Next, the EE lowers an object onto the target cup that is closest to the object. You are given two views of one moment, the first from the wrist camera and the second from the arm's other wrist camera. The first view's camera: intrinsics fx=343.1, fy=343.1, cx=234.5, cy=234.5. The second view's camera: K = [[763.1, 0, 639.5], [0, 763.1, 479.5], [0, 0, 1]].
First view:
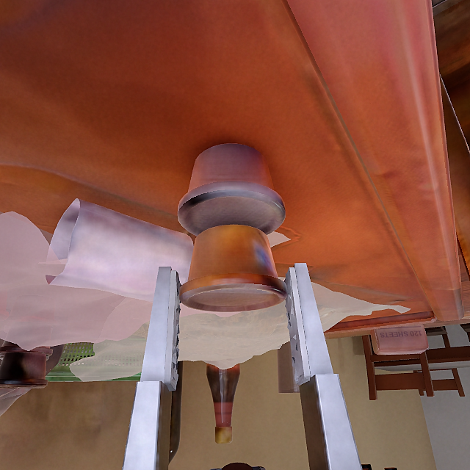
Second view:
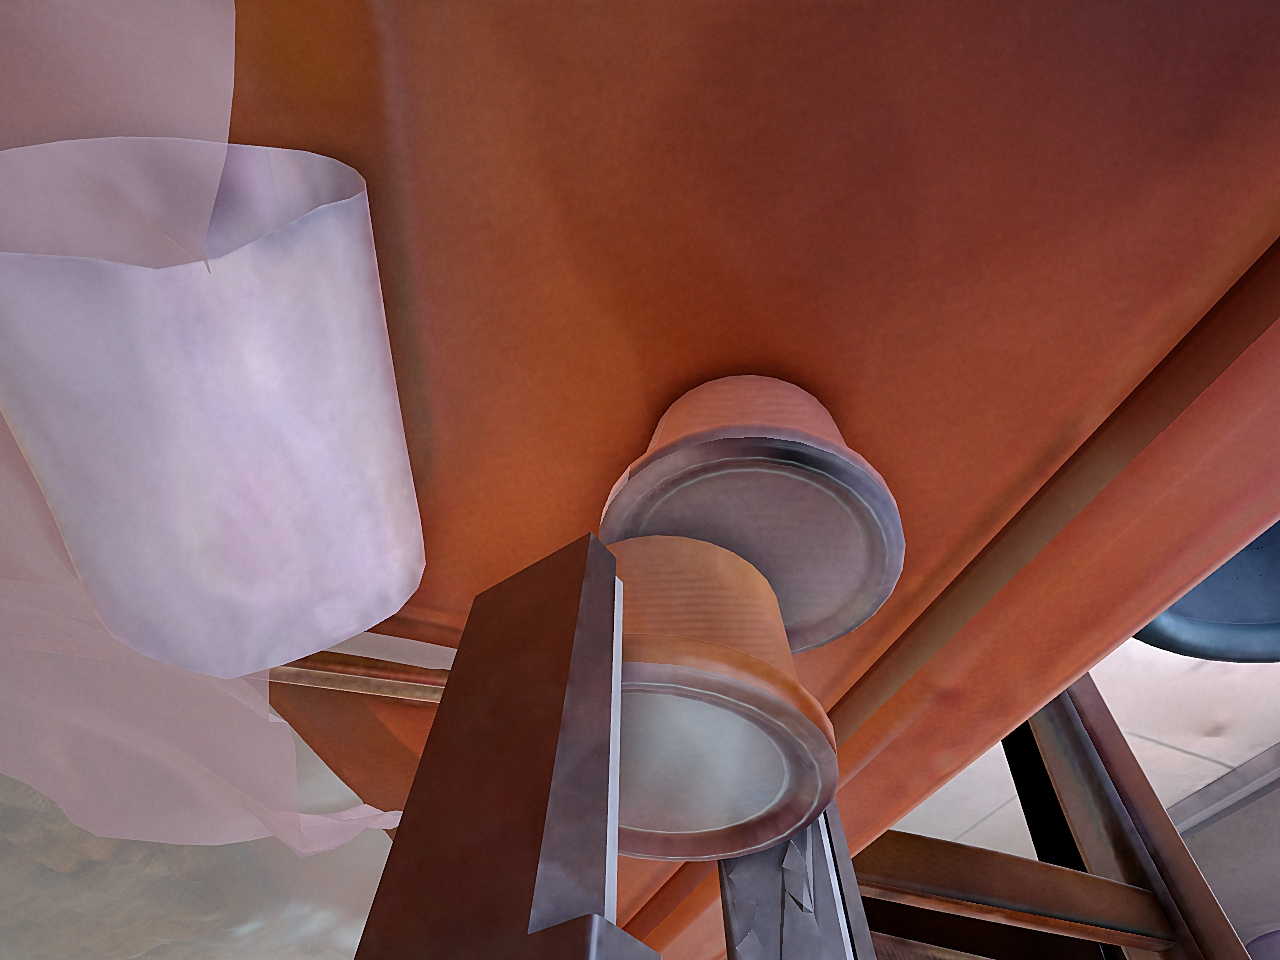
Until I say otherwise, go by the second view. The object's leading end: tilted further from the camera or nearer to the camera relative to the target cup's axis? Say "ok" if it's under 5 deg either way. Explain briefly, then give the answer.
If it were straight, the object would be seen about 48° from end-on
It's seen about 49° from end-on
Its rear end leans 49 - 48 = 1° further from the camera, so its leading end points nearer to the camera
So: ok
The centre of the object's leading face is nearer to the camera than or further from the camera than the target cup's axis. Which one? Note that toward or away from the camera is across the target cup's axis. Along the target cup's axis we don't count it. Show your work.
The second view: leading end at (669, 608), target cup at (747, 566)
The first view: leading end at (231, 239), target cup at (231, 221)
Let g be the gap along the axis, d the offset away from the second view's camera, and s the offset to the right in the second view
s ≈ -10.5 mm
In the second view it looks 5.8 mm out along the axis: 0.7 g + 0.71 d + 0.05 s = 5.8
In the first view it looks -0.3 mm across the axis (right is positive): 0.82 d + 0.57 s = -0.3
Solving: g = 2.0 mm, d = 6.9 mm
So: further
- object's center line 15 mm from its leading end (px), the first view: (232, 274)
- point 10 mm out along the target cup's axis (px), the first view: (232, 245)
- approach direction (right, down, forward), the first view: [-0.02, -0.90, 0.43]
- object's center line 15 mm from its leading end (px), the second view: (661, 700)
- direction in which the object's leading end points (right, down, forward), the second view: [0.10, -0.63, 0.77]
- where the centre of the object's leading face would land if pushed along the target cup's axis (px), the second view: (670, 598)
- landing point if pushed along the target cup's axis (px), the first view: (231, 235)
